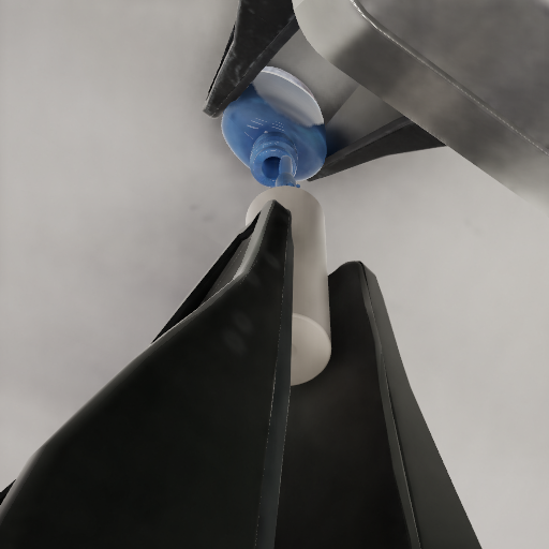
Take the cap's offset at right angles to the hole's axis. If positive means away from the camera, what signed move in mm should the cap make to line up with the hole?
+3.6 mm
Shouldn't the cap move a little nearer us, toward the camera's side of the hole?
No
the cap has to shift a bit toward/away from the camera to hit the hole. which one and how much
away, 3.6 mm
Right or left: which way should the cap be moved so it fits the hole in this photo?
left
